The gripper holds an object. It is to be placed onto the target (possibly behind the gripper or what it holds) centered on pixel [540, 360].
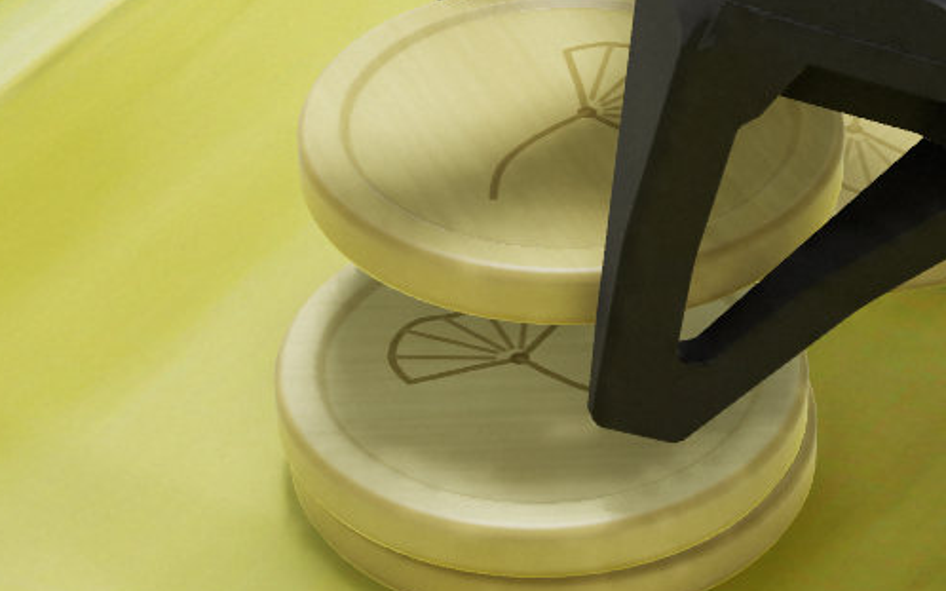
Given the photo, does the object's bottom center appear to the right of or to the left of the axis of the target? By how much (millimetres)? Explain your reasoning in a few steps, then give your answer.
Bottom at [570, 171], target at [540, 360]
Gap along the axis ≈ 26.6 mm
Pushed straight on, it lands at [572, 322]
Its miss has a component of 32.6 px to the right
Scale that way ≈ 6.89 px/mm
Offset = 32.6 / 6.89 = 4.7 mm
So: right, 4.7 mm
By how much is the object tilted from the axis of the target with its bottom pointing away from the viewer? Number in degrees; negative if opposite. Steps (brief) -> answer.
If it were straight, the object would be seen about 56° from end-on
It's seen about 56° from end-on
Its back end leans 56 - 56 = 0°
So: 0
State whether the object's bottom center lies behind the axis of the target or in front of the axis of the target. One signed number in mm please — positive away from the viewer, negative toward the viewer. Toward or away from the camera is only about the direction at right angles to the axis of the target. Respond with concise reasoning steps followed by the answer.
Bottom at [570, 171], target at [540, 360]
Gap along the axis ≈ 26.6 mm
Pushed straight on, it lands at [572, 322]
Its miss has a component of 38.0 px away from the viewer
Scale that way ≈ 4.12 px/mm
Offset = 38.0 / 4.12 = 9.2 mm
So: 9.2
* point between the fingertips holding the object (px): [549, 269]
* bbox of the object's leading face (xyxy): [302, 30, 841, 329]
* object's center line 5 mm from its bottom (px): [570, 142]
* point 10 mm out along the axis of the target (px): [539, 304]
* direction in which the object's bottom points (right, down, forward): [0.02, 0.82, 0.57]
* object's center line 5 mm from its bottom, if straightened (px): [570, 142]
